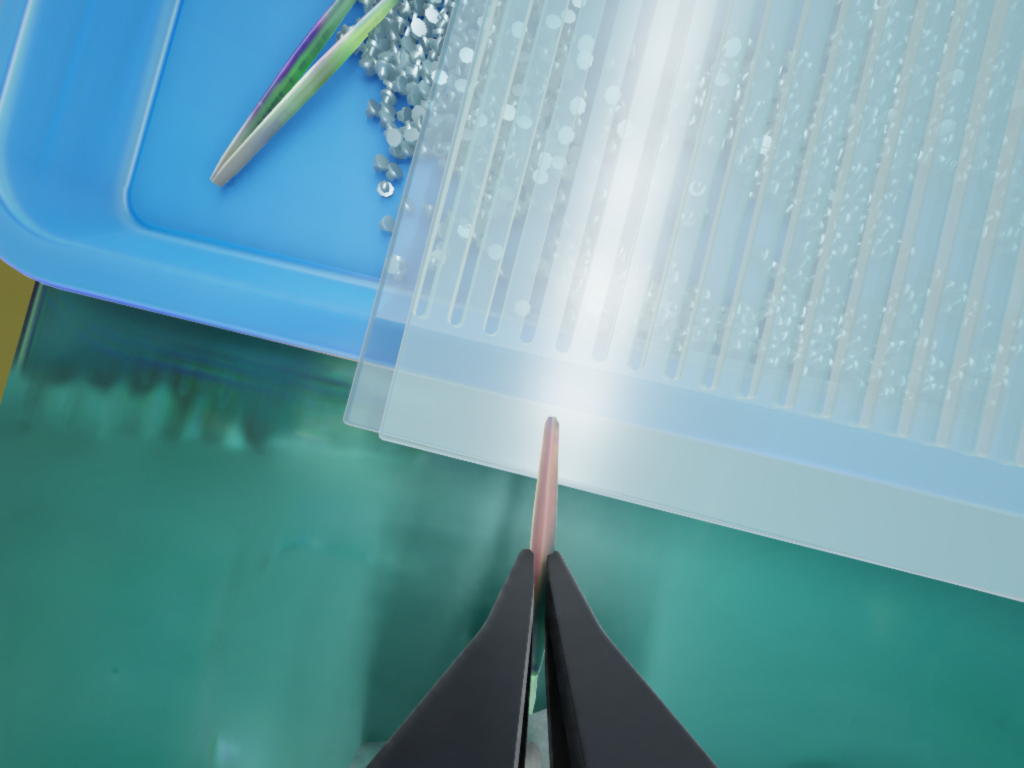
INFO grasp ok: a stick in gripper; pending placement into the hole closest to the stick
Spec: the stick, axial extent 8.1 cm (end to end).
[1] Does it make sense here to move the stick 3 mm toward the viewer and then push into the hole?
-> Not yet. Swing the stick's tail end 8 degrees toward the viewer, pivoting on its leading end. Then make that move, and slide it straight in.
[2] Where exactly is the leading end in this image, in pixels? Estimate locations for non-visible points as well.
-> (530, 713)
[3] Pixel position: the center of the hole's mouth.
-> (527, 757)
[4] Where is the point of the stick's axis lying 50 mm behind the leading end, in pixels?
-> (543, 539)
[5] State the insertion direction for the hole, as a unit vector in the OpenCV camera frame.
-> [-0.05, 0.96, 0.29]
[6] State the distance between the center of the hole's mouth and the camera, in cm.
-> 14.7 cm
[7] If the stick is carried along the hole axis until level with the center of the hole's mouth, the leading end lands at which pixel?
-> (528, 743)
